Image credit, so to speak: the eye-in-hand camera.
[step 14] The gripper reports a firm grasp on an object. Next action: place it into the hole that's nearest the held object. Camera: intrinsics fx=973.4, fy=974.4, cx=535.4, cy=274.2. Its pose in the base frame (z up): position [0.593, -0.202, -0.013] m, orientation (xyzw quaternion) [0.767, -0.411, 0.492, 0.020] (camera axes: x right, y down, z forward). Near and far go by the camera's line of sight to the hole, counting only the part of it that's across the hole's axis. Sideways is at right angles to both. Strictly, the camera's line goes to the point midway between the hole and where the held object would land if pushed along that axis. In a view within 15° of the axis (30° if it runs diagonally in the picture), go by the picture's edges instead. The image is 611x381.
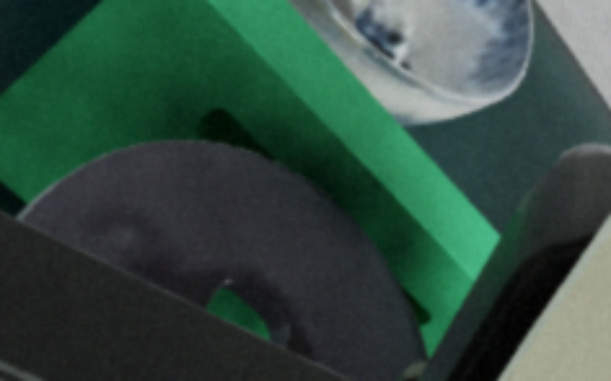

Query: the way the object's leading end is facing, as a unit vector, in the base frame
[1.00, 0.01, 0.07]

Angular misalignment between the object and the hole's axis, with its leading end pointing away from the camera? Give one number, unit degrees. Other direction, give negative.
-4

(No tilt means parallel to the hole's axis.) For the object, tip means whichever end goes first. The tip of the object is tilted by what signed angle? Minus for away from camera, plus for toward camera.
+4°

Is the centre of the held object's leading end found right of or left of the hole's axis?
Right

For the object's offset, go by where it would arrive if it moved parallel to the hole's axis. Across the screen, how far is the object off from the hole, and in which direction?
3.1 mm to the right

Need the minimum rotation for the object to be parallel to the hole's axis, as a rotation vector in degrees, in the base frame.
[0, 4, 0]

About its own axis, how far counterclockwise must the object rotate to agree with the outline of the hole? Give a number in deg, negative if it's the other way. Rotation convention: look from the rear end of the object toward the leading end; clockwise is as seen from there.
1

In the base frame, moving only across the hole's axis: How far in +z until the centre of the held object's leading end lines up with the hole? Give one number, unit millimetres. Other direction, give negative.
-8.7

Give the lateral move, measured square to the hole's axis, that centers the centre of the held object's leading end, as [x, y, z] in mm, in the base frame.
[0.0, -0.3, -8.7]

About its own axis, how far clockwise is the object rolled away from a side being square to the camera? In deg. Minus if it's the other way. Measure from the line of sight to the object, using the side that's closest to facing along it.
24

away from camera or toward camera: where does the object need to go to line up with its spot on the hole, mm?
away from camera, 8.2 mm

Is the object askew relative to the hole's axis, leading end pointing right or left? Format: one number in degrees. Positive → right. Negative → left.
1
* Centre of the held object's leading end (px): (341, 220)
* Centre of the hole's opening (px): (319, 228)
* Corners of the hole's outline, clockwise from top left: (188, 127), (220, 104), (435, 319), (403, 334)
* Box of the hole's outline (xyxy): [188, 104, 435, 334]
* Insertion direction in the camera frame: [0.18, -0.65, 0.74]
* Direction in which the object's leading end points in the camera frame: [0.23, -0.68, 0.70]
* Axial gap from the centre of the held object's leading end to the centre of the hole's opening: 3.2 mm
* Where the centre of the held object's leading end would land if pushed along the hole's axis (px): (347, 210)
